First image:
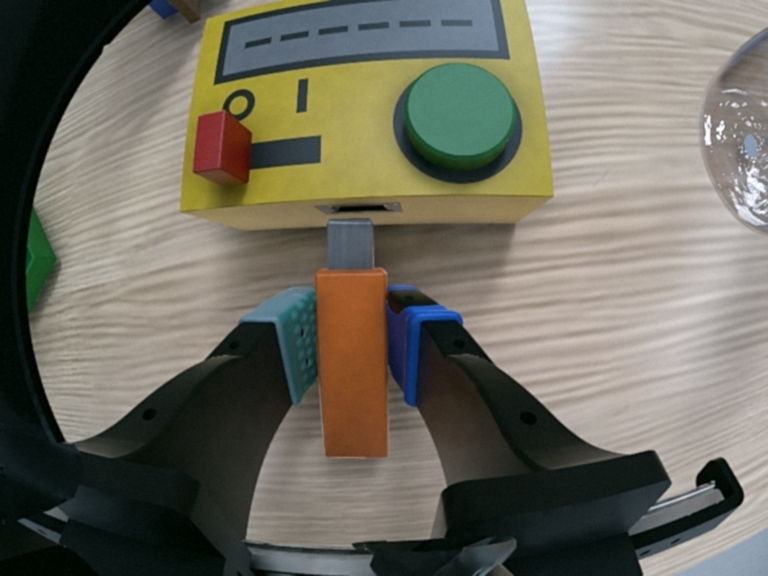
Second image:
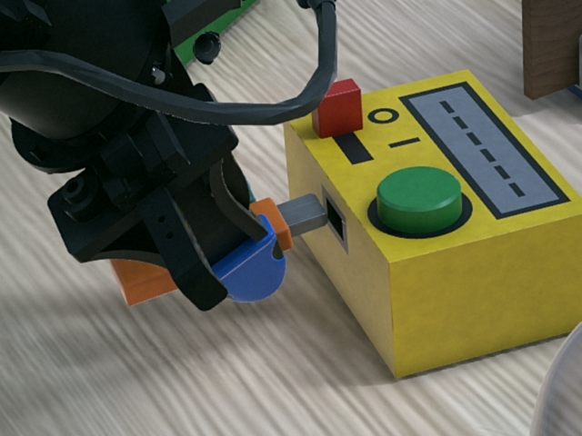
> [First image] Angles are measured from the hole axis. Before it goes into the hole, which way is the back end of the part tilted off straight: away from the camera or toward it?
The back end is tilted 7° away from the camera.
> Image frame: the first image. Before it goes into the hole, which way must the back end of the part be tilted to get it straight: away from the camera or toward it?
The back end must be tilted 7° toward the camera.
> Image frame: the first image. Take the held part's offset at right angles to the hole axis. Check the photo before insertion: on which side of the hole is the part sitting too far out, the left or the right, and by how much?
The left, 2.8 mm
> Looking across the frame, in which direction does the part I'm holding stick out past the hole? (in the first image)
To the left.
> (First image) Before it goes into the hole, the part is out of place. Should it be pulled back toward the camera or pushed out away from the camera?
Pushed out
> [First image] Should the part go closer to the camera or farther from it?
Farther
